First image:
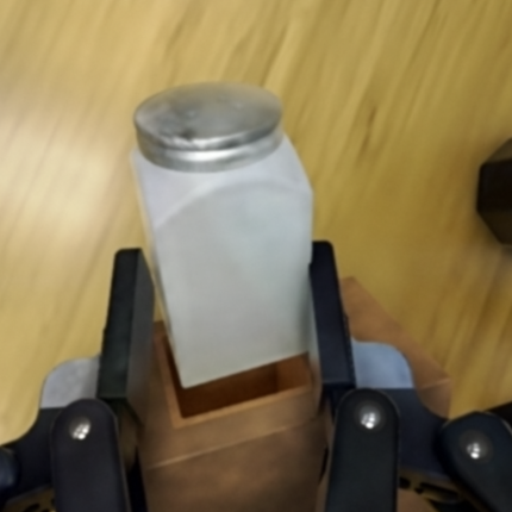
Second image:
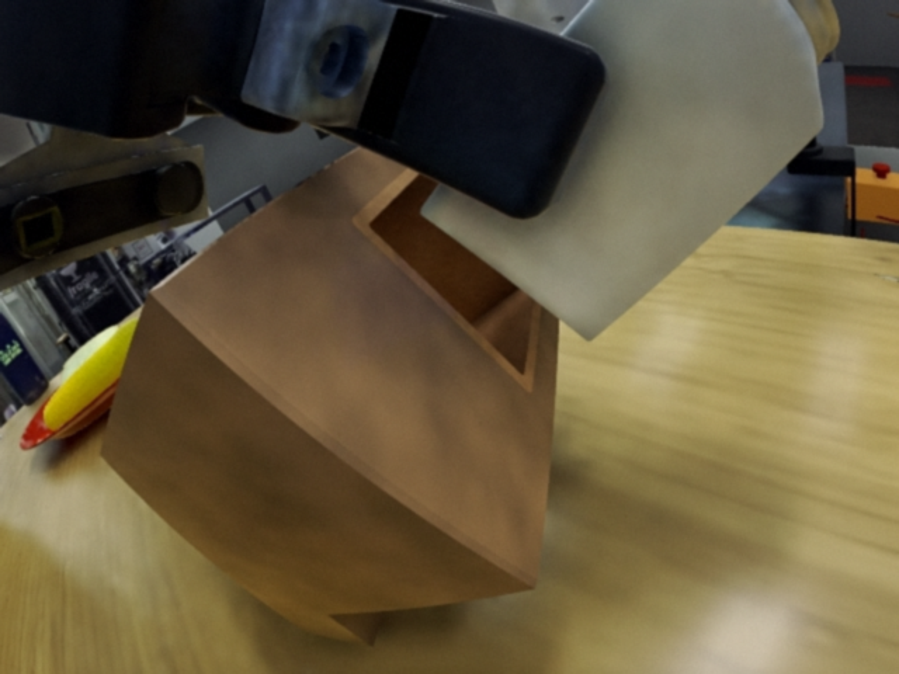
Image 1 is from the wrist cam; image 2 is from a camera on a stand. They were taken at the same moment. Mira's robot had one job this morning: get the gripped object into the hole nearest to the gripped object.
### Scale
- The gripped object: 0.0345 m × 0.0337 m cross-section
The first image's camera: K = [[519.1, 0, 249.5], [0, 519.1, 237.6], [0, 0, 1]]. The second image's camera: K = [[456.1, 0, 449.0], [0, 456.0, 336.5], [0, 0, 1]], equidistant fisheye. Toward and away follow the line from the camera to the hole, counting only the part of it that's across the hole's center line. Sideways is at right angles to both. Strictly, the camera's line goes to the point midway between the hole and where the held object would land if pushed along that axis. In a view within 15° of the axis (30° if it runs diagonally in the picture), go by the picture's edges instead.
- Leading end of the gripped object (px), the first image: x=229, y=326
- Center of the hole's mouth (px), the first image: x=232, y=357
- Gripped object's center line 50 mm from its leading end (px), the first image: x=214, y=171
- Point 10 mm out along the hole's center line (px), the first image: x=229, y=329
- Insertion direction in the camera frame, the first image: [0.07, 0.89, 0.45]
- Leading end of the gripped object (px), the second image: x=516, y=237
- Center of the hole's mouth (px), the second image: x=471, y=255
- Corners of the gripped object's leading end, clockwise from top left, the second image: x=458, y=158, x=578, y=253, x=589, y=345, x=416, y=214
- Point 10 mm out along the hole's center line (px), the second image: x=510, y=223
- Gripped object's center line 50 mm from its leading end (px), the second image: x=708, y=32
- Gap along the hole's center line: 9 mm
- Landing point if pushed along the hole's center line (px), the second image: x=479, y=265
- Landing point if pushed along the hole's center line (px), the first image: x=232, y=352
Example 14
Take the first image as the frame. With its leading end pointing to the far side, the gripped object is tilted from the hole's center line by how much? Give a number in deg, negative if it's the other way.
9
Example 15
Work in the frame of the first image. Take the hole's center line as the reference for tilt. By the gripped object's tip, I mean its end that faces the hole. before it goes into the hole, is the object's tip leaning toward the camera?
no
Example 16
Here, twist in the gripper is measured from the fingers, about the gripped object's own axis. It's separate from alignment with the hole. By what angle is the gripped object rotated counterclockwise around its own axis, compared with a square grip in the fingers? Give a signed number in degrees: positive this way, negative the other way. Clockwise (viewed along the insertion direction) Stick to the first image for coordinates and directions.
17
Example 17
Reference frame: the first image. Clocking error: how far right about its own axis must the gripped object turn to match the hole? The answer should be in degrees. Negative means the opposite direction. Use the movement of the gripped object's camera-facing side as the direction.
-1
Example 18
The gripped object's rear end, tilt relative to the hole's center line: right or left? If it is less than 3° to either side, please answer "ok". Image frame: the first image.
ok
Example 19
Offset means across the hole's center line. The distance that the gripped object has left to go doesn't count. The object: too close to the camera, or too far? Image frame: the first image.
Too far
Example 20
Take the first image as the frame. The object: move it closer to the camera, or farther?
Closer
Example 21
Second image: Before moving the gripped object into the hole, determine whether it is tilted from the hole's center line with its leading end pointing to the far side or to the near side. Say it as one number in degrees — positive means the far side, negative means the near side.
1
